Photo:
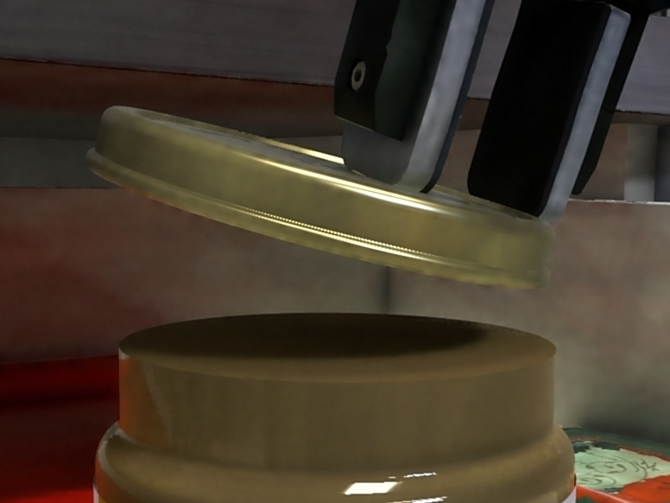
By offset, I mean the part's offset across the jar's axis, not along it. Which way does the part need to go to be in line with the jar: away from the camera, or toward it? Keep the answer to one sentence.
It needs to go toward the camera.

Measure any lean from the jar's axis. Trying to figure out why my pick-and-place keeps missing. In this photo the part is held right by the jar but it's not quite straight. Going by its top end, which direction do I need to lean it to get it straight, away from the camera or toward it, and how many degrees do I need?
Away from the camera, 3°

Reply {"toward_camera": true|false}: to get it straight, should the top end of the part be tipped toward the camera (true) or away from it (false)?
{"toward_camera": false}

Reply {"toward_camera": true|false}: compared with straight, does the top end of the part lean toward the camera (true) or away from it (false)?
{"toward_camera": true}

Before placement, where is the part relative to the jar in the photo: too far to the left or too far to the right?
It's too far to the left.

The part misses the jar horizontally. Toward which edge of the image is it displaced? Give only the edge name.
left

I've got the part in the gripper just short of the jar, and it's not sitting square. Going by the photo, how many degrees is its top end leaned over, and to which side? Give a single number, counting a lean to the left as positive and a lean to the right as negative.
-14°

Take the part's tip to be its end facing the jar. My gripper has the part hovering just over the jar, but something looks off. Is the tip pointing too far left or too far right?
Too far left.

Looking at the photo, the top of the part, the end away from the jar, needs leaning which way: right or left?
left
